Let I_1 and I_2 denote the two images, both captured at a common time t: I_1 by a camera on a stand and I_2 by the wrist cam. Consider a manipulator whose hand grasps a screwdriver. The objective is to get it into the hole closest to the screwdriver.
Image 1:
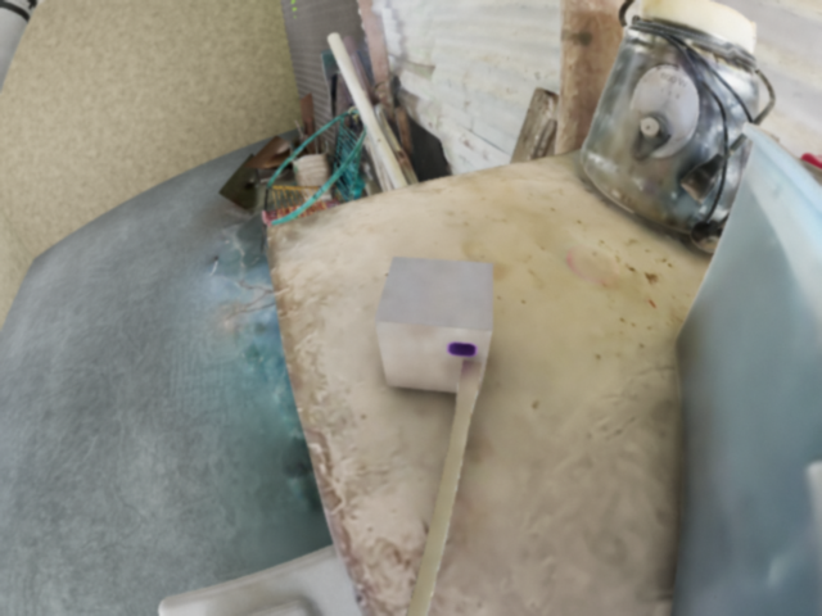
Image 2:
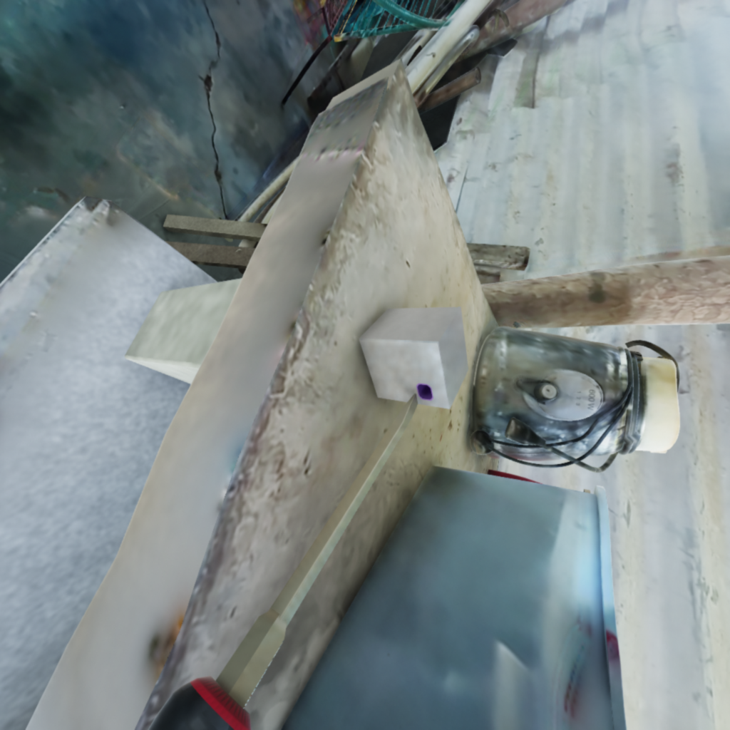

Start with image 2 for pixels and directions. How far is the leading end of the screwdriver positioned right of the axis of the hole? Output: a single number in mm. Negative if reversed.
-2.2

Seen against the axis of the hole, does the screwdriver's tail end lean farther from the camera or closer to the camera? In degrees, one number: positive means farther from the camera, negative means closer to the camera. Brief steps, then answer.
If it were straight, the screwdriver would be seen about 49° from end-on
It's seen about 44° from end-on
Its tail end leans 49 - 44 = 5° closer to the camera, so its leading end points farther from the camera
Answer: -5

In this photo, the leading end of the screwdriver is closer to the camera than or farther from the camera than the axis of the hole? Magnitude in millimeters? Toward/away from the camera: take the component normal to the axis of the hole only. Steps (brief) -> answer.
Image 2: leading end at [416, 398], hole at [424, 392]
Image 1: leading end at [472, 361], hole at [462, 349]
Let g be the gap along the axis, d the offset away from image 2's camera, and s the offset to the right in image 2
s ≈ -2.2 mm
In image 2 it looks 5.9 mm out along the axis: 0.73 g + 0.68 d + 0.01 s = 5.9
In image 1 it looks 4.7 mm across the axis (right is positive): 0.84 d + 0.54 s = 4.7
Solving: g = 1.6 mm, d = 7.0 mm
Answer: Farther, 7.0 mm

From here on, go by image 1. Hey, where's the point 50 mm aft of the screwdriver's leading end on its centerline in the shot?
[450, 477]

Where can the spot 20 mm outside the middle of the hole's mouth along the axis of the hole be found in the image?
[458, 392]

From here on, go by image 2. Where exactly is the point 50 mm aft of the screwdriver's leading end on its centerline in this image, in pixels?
[378, 459]

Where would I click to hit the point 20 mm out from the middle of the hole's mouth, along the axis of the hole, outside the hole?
[411, 415]

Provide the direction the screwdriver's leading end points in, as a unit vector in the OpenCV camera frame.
[0.48, -0.51, 0.71]

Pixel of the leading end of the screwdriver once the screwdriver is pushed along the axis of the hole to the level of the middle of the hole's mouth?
[417, 396]

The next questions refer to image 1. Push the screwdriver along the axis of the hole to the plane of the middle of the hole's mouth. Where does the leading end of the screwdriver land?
[472, 358]
